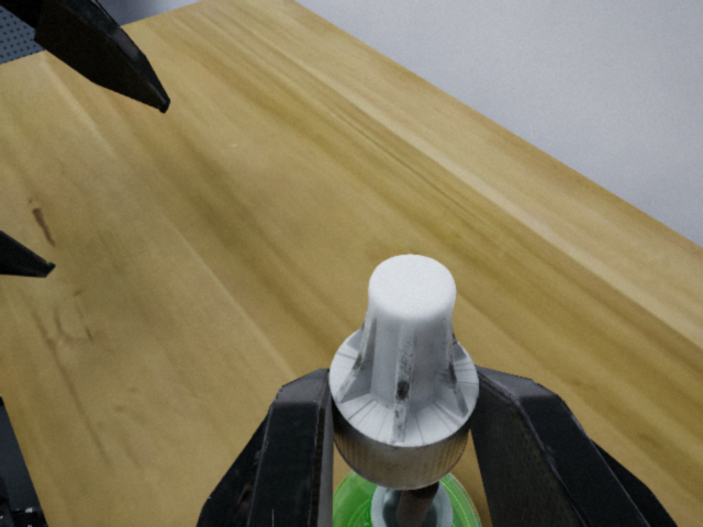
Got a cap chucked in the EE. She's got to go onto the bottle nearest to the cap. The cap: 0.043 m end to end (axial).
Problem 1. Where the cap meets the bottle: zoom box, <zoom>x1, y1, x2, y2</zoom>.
<zoom>270, 307, 490, 527</zoom>
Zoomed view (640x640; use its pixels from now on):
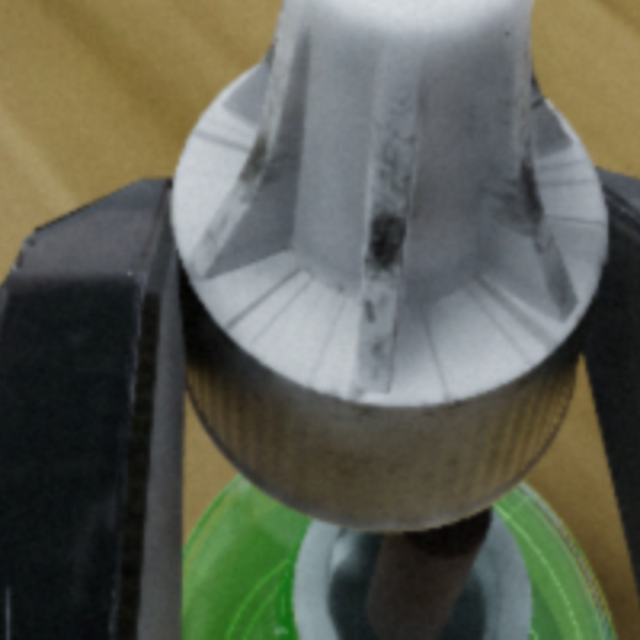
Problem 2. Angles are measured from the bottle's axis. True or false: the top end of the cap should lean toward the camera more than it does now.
True
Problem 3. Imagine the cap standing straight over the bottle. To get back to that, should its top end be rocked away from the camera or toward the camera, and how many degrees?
Toward the camera, 5.9 degrees.
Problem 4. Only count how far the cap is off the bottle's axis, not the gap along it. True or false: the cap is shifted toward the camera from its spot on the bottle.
False
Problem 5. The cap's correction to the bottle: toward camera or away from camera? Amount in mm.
Toward camera, 7.8 mm.
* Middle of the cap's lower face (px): (374, 332)
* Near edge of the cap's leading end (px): (317, 522)
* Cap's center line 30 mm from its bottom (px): (400, 73)
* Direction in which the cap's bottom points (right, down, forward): [0.02, 0.72, 0.70]
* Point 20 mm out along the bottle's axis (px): (480, 406)
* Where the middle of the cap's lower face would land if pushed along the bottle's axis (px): (368, 367)
